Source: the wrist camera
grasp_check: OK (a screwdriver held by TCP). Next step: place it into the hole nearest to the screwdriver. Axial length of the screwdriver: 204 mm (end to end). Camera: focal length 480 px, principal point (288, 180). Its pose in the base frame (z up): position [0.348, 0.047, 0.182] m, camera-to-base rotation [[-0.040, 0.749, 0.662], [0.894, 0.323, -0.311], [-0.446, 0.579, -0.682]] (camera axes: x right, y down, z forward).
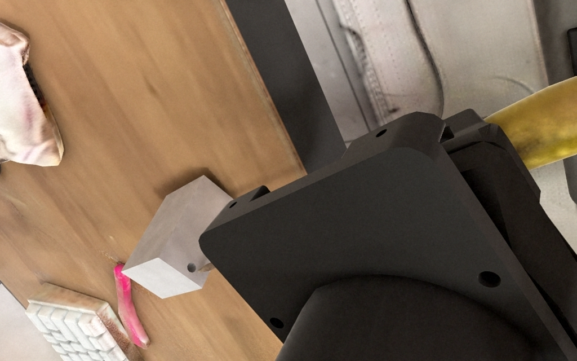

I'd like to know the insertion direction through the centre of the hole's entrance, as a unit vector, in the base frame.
[0.70, -0.71, 0.00]
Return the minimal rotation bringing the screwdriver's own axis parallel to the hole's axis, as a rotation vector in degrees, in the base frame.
[6, 6, 1]
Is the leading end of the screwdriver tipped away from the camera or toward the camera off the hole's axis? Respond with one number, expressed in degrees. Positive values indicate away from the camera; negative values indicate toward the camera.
-8
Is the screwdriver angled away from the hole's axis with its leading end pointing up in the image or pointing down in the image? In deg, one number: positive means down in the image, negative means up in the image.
4
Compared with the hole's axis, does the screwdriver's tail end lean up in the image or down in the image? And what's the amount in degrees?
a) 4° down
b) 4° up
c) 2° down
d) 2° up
b
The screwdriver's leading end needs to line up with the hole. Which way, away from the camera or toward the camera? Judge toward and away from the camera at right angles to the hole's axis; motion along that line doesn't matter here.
Toward
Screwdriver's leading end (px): (199, 271)
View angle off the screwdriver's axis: 41°
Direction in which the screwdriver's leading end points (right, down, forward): [-0.73, 0.37, 0.57]
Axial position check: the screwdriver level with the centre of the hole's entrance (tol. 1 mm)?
Yes
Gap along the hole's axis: 0.2 mm
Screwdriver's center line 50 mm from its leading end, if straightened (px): (255, 254)
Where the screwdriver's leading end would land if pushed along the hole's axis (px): (198, 271)
